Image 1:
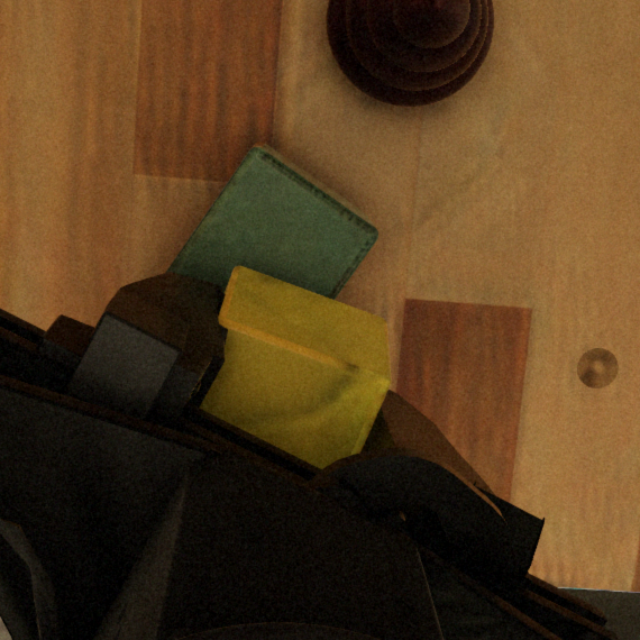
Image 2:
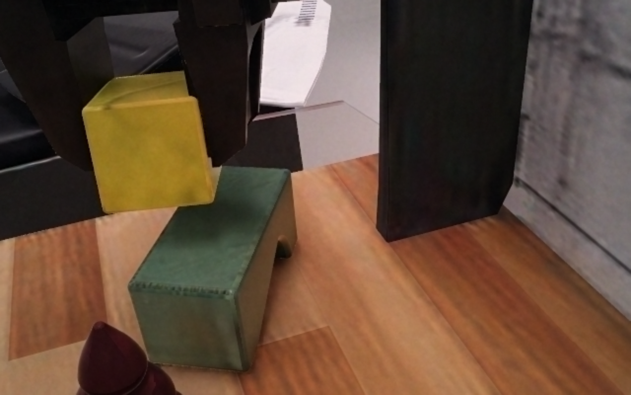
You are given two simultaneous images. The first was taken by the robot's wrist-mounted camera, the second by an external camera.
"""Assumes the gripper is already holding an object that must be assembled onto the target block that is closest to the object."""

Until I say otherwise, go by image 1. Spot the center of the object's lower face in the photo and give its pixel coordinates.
x=283, y=361
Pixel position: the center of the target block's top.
x=226, y=321
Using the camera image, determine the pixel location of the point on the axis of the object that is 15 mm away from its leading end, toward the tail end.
x=280, y=396
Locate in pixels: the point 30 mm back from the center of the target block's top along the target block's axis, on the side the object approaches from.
x=214, y=361
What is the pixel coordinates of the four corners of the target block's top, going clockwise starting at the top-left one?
x=253, y=143, x=382, y=233, x=200, y=490, x=72, y=407
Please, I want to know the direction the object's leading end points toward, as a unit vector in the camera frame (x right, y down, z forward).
[0.00, -0.29, 0.96]
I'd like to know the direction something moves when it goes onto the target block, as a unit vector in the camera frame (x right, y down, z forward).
[-0.03, -0.16, 0.99]
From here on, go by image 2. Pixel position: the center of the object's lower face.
x=167, y=187
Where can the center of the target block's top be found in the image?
x=217, y=219
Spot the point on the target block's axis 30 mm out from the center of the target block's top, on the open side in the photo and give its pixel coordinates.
x=200, y=125
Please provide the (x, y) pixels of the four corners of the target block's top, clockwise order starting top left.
x=203, y=163, x=291, y=166, x=235, y=294, x=124, y=285
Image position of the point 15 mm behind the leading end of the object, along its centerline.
x=157, y=136
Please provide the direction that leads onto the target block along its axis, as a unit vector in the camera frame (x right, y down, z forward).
[0.07, 0.84, 0.54]
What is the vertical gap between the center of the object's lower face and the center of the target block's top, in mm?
11.6
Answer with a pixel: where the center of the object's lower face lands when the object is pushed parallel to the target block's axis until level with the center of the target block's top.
x=175, y=221
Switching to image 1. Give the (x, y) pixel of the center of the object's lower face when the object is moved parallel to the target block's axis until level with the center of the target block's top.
x=284, y=346
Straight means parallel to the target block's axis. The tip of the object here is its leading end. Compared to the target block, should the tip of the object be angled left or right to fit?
Left.
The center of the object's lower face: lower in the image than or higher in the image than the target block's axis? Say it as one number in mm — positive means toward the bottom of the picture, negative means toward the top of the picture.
4.9
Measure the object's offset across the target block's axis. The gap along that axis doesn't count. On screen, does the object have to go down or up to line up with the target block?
Up
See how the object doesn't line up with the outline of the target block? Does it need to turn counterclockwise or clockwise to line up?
clockwise
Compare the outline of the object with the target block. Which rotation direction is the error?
Counterclockwise
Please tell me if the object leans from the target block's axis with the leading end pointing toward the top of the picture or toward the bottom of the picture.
Up
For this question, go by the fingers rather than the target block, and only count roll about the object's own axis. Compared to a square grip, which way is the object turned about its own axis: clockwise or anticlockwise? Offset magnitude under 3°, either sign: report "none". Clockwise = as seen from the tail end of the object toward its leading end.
Anticlockwise
